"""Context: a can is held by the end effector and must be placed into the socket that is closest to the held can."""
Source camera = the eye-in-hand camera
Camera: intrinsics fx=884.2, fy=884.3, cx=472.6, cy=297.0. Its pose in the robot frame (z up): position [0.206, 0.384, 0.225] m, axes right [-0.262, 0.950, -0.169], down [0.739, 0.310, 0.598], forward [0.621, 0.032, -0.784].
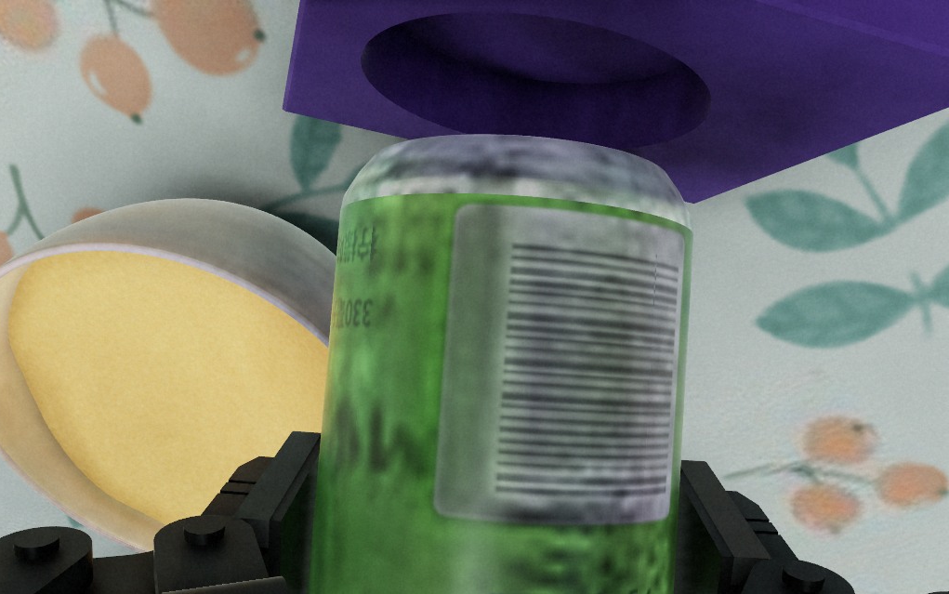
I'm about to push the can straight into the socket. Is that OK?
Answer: No. Tilt the can's tail end 4 degrees to the left and 3 degrees nearer to the camera, pivoting on its leading end. Shift the can 2.8 mm further from the camera. Then guide it straight in.

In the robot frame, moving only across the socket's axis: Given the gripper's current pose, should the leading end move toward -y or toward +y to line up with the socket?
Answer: +y

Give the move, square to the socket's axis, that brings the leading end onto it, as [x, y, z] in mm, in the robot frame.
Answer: [1.9, 0.6, -2.0]

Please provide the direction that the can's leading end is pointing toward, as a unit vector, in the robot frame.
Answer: [-0.71, -0.24, -0.67]

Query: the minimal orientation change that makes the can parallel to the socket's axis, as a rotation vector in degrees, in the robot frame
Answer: [4, -3, -3]
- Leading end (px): (519, 172)
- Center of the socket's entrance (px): (533, 93)
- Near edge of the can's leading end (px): (525, 133)
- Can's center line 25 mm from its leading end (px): (508, 322)
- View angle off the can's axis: 77 degrees
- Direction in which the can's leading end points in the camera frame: [0.07, -0.99, 0.08]
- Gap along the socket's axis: 14.9 mm
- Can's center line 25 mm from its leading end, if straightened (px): (497, 320)
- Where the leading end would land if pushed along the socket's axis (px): (531, 87)
